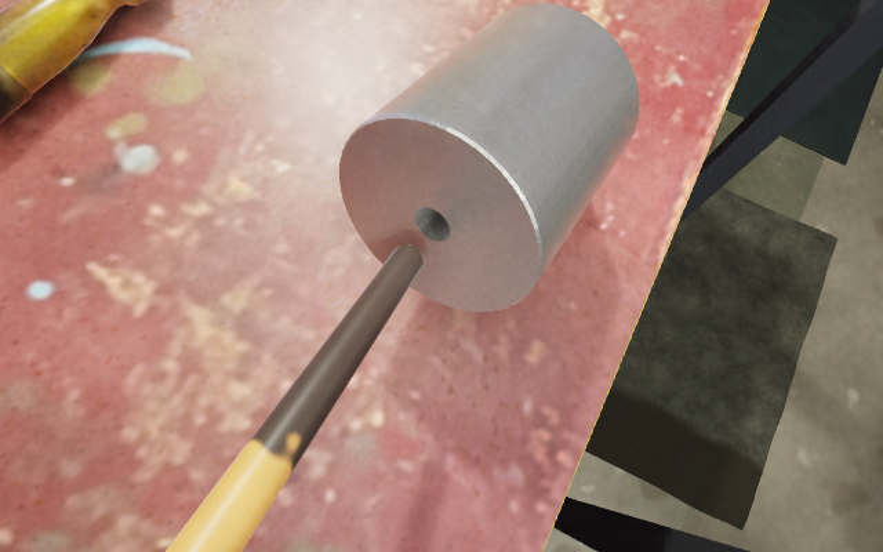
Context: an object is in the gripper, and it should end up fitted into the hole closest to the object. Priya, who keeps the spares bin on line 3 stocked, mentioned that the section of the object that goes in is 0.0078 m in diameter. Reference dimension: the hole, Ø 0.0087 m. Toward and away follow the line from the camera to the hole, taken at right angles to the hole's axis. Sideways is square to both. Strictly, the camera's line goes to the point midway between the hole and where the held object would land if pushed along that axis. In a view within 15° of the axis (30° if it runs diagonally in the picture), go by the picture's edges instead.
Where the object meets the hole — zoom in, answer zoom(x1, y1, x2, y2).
zoom(290, 150, 500, 360)
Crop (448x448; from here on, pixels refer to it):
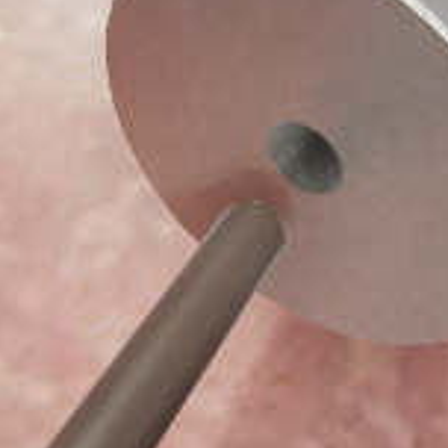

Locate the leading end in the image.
(263, 216)

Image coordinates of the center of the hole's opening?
(304, 159)

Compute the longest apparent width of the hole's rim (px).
90 px

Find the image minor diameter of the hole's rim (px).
56 px

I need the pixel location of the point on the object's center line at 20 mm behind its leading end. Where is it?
(164, 357)

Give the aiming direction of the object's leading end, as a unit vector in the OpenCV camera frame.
[0.41, -0.65, 0.64]

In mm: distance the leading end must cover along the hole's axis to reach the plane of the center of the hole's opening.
4.4 mm

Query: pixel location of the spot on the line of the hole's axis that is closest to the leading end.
(280, 185)

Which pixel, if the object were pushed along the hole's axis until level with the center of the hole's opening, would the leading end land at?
(286, 190)

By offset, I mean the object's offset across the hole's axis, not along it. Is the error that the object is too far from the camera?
Yes

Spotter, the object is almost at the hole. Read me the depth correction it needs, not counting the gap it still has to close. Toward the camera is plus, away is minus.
+5.7 mm

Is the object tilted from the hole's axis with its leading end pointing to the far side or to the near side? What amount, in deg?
Far side, 4.4°

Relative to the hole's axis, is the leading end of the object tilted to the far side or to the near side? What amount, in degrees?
Far side, 4.4°

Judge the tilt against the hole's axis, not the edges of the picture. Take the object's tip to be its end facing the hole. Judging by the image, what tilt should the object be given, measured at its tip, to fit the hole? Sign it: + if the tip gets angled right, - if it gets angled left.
5.4°

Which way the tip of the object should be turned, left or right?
It should be turned to the right.

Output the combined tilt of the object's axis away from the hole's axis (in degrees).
7.0°

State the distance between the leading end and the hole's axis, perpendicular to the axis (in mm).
5.7 mm
